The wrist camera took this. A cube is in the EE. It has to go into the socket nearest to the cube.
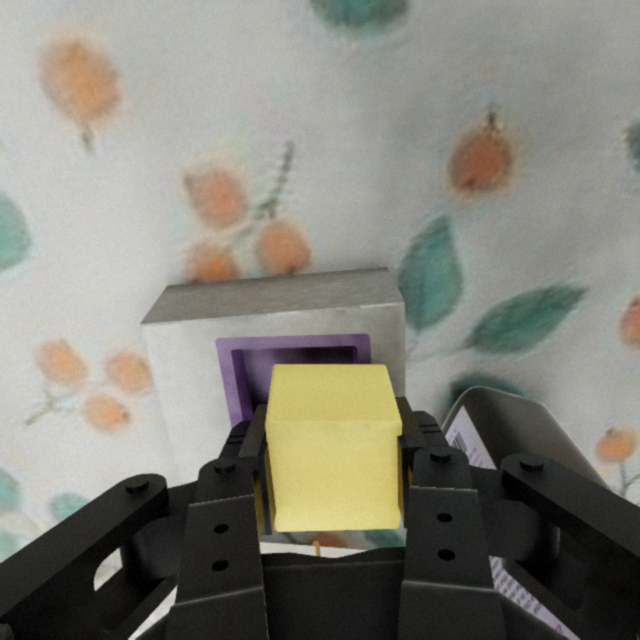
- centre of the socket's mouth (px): [300, 400]
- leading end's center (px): [332, 412]
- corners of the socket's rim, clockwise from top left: [230, 350], [357, 339], [362, 445], [248, 454]
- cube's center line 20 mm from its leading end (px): [333, 448]
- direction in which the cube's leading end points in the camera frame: [0.00, -0.35, 0.94]
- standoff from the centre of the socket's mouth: 3.3 mm
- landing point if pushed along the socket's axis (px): [331, 406]

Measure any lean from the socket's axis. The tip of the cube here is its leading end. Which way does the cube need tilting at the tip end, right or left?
Left

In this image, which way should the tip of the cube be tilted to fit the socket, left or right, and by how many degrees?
Left, 2 degrees

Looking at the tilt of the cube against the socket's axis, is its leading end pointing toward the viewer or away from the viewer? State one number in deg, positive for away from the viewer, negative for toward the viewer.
4

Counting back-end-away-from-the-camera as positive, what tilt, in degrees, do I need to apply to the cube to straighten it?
4 degrees

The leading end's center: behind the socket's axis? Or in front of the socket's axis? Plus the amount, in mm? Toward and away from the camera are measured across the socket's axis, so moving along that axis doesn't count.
3.3 mm behind

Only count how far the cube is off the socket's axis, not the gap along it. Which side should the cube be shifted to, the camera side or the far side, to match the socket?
The camera side, 3.3 mm.

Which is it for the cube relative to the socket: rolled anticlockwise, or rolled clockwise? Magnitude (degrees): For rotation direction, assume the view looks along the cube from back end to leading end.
1° clockwise

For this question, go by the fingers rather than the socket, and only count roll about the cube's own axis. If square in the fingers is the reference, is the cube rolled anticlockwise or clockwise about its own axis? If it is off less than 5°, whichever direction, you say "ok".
ok
